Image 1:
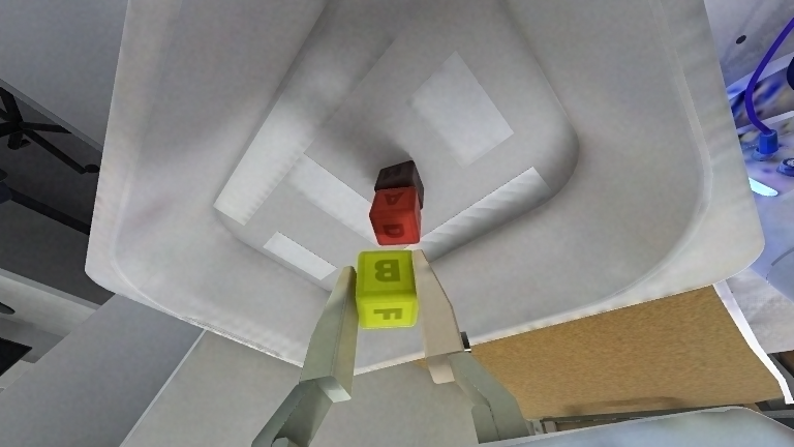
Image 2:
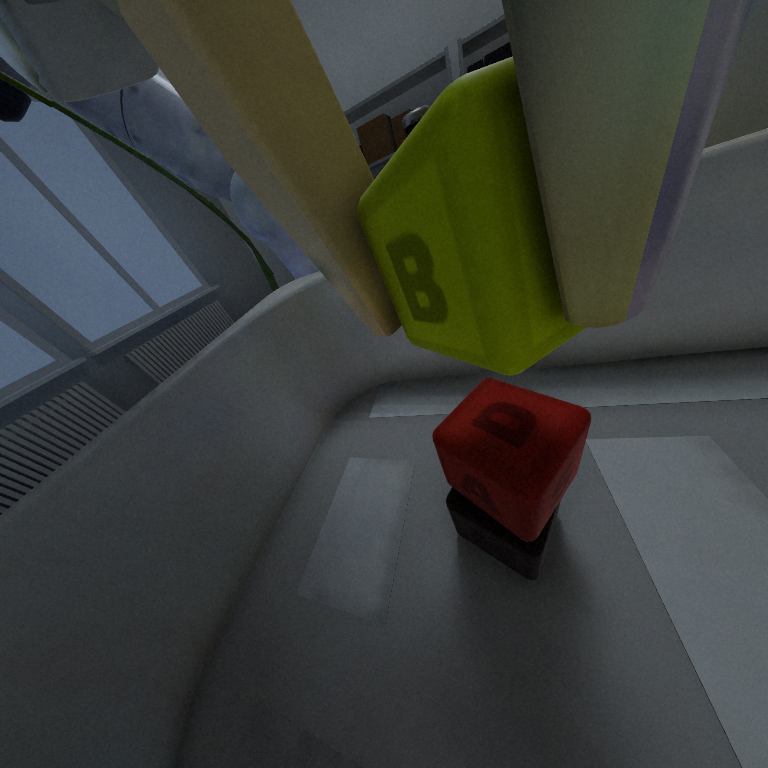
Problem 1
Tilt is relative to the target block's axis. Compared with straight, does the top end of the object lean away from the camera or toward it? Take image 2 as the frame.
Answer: away

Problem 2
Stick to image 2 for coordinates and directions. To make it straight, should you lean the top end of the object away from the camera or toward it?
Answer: toward

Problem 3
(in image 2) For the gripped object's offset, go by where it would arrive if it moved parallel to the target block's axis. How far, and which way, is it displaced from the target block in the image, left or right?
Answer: 1.6 mm right

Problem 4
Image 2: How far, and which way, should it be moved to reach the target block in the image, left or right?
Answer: 1.6 mm left

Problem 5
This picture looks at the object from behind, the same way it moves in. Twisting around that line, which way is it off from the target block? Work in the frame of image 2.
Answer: Clockwise.

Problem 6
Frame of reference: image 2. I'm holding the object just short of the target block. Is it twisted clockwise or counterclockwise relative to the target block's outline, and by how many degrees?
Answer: Clockwise, 13 degrees.

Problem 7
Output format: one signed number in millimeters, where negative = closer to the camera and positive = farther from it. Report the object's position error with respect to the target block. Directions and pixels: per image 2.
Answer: -0.8

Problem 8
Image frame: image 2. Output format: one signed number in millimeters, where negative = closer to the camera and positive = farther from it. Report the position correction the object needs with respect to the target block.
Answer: 0.8

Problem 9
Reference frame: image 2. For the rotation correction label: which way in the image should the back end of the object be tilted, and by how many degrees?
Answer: Right, 8°

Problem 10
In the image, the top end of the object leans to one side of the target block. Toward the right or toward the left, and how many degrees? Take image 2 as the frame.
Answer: Toward the left, 8°

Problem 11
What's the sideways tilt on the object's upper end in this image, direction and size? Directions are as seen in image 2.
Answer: Left, 8°

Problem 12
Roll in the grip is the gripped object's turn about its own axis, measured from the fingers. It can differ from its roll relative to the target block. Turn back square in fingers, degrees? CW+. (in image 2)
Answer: -17°
